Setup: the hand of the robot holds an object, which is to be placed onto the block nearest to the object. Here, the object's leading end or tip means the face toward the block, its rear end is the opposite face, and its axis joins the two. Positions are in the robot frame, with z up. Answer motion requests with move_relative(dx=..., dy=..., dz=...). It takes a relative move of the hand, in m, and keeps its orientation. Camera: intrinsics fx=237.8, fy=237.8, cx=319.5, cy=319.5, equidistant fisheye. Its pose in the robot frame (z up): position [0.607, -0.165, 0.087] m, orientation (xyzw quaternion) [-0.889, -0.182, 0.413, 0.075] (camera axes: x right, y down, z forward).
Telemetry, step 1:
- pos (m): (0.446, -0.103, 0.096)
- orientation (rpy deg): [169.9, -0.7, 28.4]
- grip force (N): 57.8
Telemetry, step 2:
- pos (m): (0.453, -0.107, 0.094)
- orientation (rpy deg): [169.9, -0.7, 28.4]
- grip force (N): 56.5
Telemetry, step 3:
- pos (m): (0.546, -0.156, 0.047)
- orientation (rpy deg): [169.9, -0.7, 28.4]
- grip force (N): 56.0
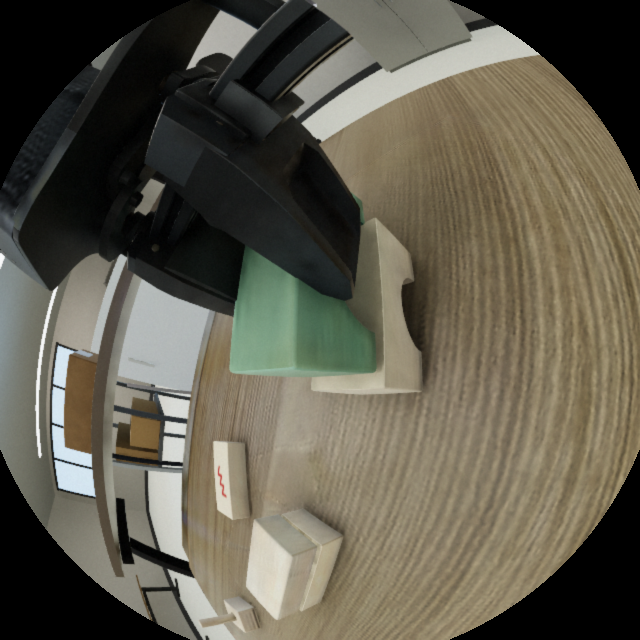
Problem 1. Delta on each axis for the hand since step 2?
(0.093, -0.049, -0.047)

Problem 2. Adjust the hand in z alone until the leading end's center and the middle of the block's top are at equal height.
move_relative(dx=0.000, dy=0.000, dz=-0.004)
